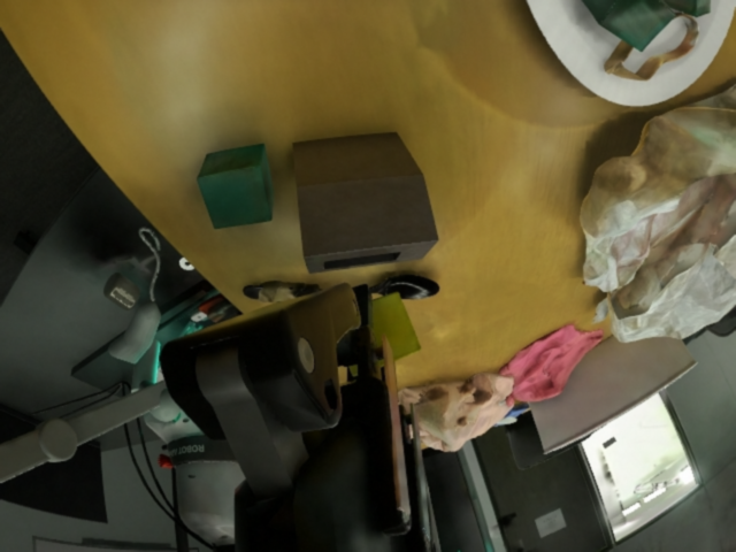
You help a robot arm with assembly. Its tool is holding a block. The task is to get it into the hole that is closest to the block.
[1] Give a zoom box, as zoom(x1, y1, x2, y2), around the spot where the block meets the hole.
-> zoom(270, 180, 440, 350)
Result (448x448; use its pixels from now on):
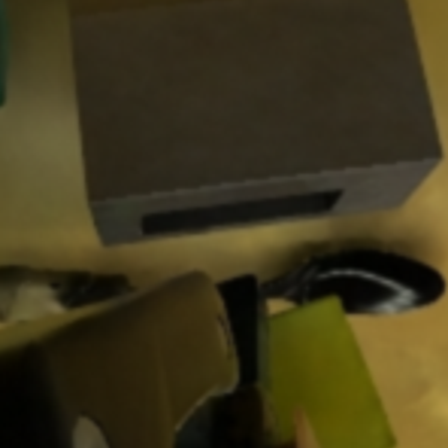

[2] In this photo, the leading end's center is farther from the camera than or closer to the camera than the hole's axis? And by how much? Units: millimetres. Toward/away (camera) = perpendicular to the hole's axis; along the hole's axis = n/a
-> Farther, 3 mm

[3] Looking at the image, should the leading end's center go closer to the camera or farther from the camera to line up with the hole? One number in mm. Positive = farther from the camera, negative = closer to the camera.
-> -3

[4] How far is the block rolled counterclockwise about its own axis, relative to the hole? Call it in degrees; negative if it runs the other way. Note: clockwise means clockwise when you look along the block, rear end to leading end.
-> 10

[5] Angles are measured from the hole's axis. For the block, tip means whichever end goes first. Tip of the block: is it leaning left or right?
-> Left.

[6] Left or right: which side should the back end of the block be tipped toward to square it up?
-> Left

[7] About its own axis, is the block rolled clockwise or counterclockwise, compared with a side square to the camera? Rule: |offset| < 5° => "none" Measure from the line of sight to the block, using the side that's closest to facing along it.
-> none
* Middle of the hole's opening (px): (240, 213)
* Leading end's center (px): (247, 326)
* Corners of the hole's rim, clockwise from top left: (138, 215), (345, 188), (331, 211), (141, 236)
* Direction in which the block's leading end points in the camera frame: [-0.35, -0.91, 0.19]
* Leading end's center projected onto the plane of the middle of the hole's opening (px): (230, 219)
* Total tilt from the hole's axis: 12°
